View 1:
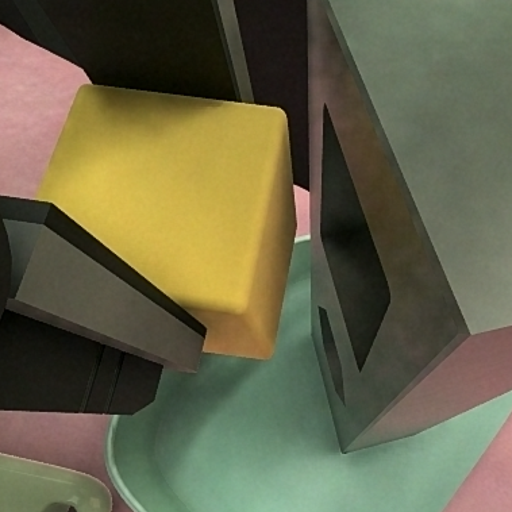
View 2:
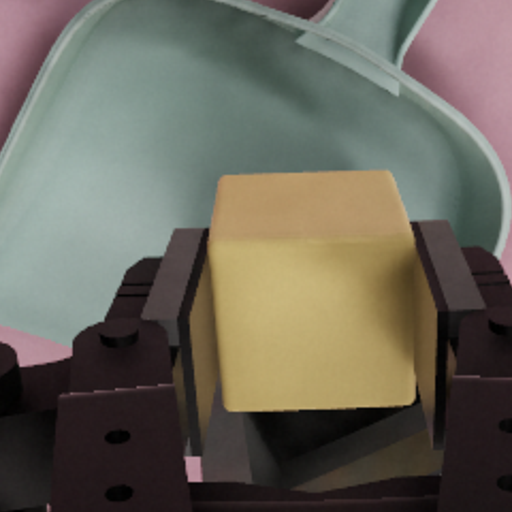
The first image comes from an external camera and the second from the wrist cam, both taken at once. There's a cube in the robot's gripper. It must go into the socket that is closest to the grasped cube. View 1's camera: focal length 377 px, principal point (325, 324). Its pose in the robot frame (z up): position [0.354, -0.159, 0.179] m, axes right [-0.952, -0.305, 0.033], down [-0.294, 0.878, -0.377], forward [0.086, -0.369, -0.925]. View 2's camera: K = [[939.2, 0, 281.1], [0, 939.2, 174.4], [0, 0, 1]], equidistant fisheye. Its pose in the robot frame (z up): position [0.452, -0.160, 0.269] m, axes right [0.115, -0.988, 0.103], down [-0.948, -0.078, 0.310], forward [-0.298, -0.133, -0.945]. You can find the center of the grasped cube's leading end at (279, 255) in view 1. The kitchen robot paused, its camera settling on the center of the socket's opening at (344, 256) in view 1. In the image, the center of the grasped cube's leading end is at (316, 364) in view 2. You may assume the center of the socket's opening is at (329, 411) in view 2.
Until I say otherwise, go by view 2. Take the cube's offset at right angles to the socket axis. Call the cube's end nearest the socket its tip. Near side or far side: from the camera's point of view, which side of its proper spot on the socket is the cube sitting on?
Near side

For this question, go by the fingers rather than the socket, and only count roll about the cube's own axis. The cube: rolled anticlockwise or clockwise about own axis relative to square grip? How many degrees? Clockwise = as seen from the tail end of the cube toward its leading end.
Anticlockwise, 1.2 degrees

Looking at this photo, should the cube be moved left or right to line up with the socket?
It should be moved left.

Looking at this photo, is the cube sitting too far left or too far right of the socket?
It's sitting too far right.

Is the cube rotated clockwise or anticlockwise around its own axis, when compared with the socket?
Clockwise

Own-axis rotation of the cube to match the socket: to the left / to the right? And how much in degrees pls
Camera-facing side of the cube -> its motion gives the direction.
Right, 6.6 degrees
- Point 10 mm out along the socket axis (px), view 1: (289, 267)
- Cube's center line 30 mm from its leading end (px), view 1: (112, 231)
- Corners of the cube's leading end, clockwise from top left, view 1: (288, 104), (299, 226), (273, 362), (242, 311)
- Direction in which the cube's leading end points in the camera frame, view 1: [0.99, 0.15, -0.02]
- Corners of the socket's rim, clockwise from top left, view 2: (240, 400), (392, 329), (437, 423), (255, 506)
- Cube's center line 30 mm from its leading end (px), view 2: (310, 209)
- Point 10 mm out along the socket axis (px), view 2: (307, 371)
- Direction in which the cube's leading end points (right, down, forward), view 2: [0.05, 0.95, 0.32]
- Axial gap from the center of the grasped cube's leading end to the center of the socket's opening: 11 mm
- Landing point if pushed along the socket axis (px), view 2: (341, 409)
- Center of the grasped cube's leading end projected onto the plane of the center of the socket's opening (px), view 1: (341, 243)

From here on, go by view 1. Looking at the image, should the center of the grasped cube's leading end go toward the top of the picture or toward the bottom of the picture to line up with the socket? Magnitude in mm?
Down, 2 mm
